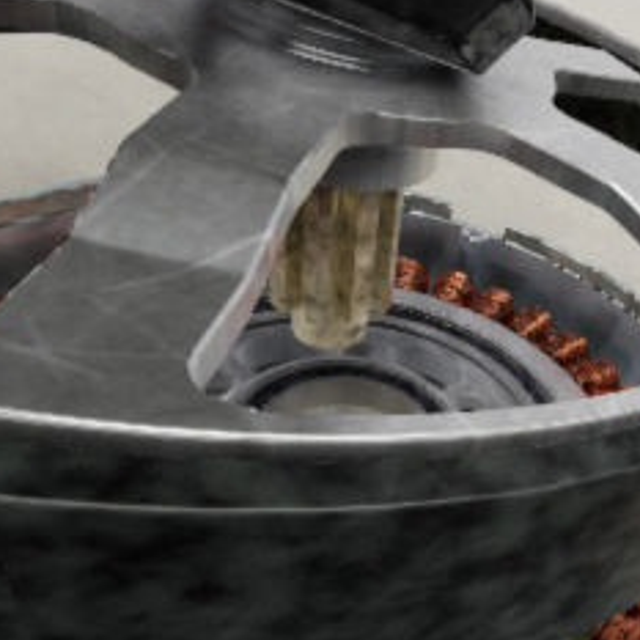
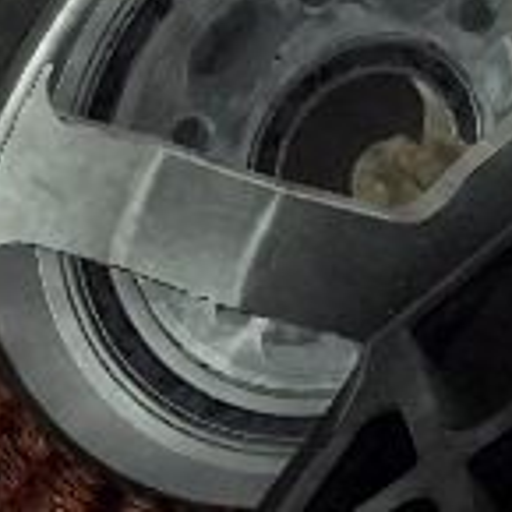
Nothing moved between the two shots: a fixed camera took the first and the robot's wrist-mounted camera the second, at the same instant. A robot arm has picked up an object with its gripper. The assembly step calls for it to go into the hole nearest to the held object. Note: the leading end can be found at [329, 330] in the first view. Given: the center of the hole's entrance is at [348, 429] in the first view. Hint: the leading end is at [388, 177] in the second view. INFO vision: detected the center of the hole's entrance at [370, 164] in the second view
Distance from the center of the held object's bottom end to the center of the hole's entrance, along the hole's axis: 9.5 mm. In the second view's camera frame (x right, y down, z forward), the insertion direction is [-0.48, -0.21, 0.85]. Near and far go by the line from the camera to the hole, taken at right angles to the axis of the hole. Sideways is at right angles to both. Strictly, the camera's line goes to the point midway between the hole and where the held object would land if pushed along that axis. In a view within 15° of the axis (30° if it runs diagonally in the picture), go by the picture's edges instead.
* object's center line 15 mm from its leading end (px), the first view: [336, 189]
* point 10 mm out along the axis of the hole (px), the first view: [356, 355]
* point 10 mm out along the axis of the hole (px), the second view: [432, 210]
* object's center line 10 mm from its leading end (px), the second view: [455, 226]
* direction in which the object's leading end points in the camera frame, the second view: [-0.47, -0.20, 0.86]
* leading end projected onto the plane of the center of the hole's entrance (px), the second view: [330, 134]
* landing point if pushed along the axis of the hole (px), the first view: [323, 400]
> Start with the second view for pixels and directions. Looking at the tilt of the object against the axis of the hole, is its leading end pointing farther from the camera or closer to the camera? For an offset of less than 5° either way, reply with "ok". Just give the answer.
ok
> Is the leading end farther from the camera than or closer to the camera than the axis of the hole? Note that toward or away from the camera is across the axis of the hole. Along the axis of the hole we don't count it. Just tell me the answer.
closer
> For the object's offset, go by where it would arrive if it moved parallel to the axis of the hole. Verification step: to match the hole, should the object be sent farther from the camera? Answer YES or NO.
YES
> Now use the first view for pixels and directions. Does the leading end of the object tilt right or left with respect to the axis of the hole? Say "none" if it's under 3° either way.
none
